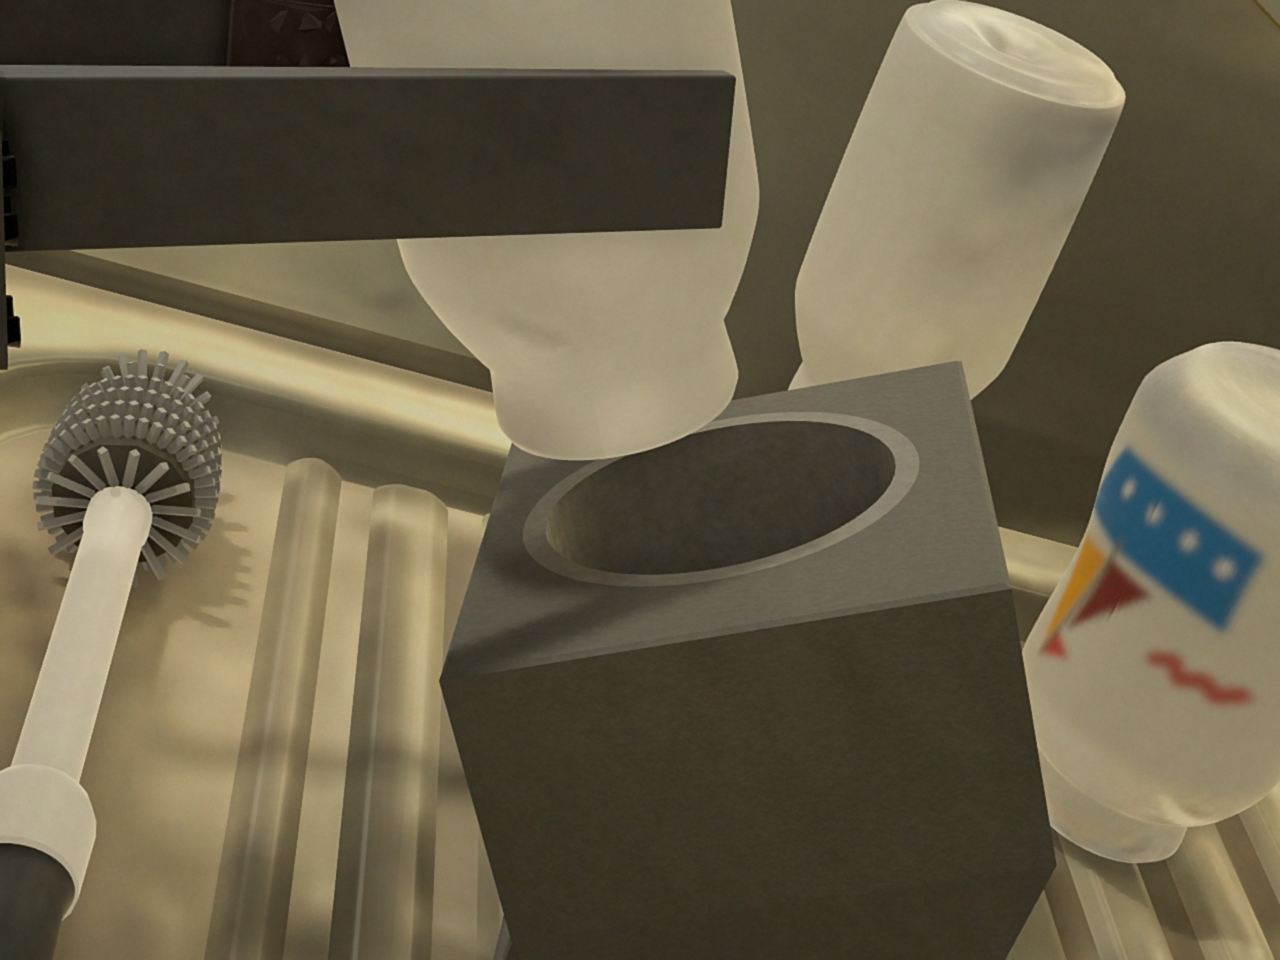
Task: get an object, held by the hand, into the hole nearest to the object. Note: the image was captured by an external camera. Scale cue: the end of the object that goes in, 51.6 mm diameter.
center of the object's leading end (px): (619, 405)
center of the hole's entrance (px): (719, 492)
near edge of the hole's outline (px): (738, 564)
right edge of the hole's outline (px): (893, 454)
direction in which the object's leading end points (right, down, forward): [0.19, 0.88, 0.44]
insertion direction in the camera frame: [0.21, 0.90, 0.37]
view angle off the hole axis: 67 degrees
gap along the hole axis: 16.9 mm
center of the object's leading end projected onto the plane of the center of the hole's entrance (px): (643, 506)
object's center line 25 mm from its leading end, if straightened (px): (583, 249)
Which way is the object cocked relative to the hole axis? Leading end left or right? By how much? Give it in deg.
1 degree left
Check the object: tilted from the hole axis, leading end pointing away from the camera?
yes
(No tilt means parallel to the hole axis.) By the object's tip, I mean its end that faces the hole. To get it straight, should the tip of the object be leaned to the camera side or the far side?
Lean it 4° to the camera side.
